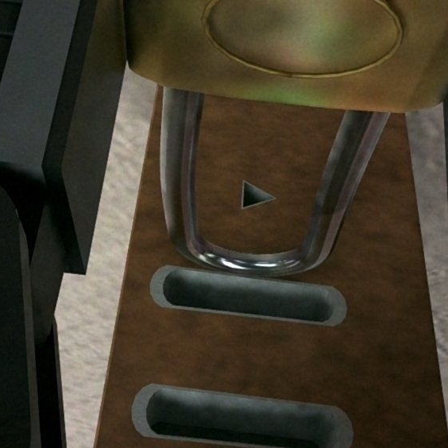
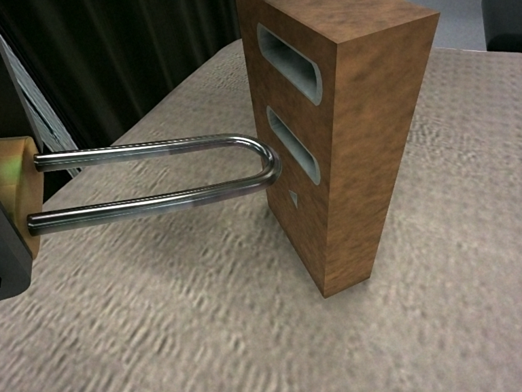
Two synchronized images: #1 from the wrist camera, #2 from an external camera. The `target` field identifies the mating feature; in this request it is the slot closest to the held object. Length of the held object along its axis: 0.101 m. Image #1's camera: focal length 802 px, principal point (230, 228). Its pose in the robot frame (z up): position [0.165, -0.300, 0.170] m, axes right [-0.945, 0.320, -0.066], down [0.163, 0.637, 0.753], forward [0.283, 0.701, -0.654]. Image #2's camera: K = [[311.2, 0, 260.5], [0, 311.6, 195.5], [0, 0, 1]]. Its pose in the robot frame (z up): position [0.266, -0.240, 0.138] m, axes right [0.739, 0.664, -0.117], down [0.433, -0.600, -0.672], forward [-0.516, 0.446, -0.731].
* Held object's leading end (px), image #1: (246, 269)
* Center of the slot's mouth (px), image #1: (249, 295)
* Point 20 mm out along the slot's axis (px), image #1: (263, 233)
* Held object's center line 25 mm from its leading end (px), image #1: (257, 215)
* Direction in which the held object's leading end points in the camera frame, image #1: [-0.06, 0.42, 0.90]
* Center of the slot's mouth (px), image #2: (290, 142)
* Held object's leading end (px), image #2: (276, 154)
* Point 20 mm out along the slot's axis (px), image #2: (235, 161)
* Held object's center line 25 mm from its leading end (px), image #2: (205, 164)
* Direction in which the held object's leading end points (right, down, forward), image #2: [0.90, -0.18, 0.39]
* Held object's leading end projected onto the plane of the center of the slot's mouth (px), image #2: (292, 148)
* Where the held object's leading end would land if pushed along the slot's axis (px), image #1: (242, 287)

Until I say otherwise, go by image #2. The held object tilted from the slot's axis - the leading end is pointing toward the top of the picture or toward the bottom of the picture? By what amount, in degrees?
Down, 10°

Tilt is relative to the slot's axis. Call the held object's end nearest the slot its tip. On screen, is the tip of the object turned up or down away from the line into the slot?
down

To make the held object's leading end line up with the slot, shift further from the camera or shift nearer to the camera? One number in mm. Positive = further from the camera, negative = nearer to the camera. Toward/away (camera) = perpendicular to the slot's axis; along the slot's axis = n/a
0.0

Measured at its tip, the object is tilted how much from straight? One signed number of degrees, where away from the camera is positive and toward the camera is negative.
+12°
